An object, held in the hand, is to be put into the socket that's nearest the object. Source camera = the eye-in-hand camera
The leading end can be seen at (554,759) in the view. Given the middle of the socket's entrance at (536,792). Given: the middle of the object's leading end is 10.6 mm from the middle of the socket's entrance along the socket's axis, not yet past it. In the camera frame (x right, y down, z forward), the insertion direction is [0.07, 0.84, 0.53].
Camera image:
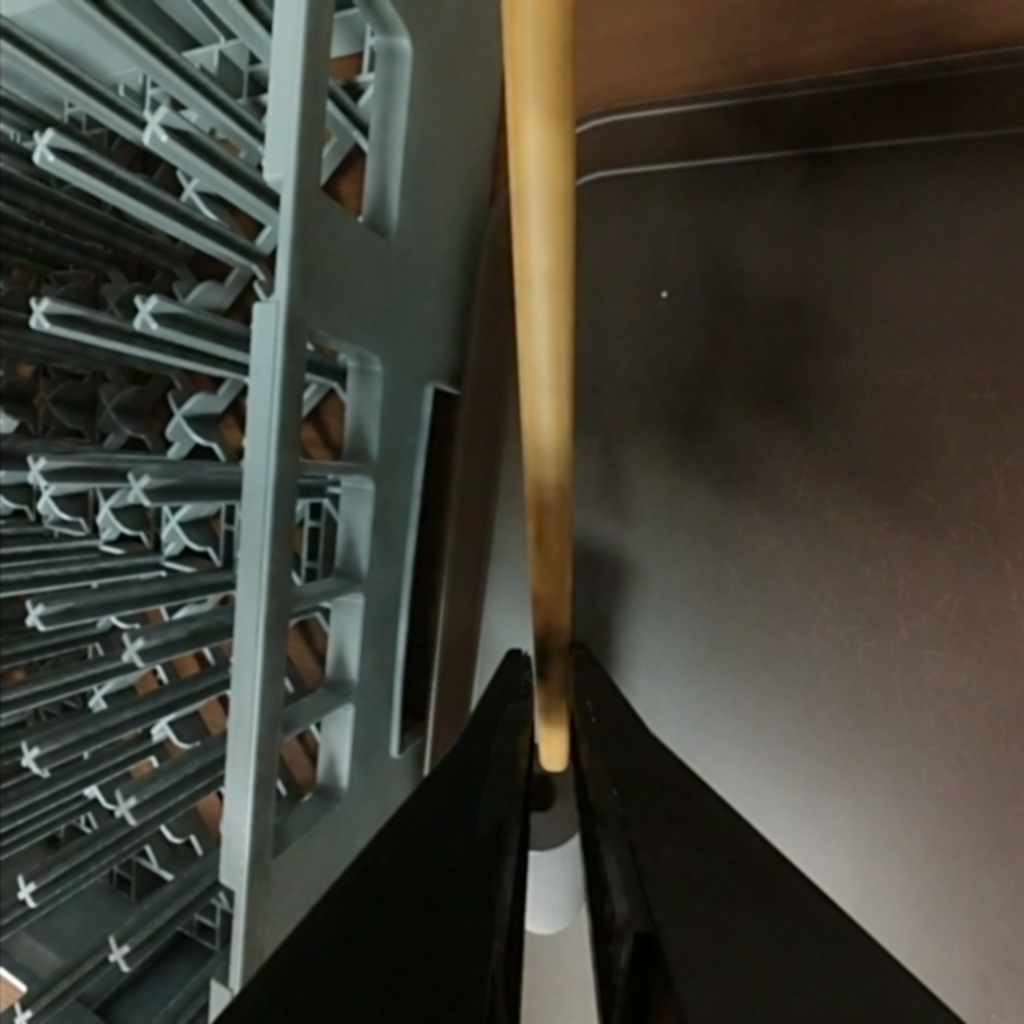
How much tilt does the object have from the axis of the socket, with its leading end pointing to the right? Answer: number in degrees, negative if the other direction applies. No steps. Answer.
0
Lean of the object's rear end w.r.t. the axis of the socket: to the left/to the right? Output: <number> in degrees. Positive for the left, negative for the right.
0
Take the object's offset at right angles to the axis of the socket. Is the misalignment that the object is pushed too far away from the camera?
Yes
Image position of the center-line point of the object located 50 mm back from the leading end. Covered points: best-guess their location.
(551,612)
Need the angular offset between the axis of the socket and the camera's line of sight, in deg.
27°
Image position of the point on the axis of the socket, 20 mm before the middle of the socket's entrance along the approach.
(533,747)
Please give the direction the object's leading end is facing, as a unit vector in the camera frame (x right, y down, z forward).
[0.06, 0.84, 0.54]
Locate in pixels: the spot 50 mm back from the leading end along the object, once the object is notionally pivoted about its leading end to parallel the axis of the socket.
(549,612)
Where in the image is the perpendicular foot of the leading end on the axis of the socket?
(535,769)
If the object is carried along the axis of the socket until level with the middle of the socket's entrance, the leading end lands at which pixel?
(555,781)
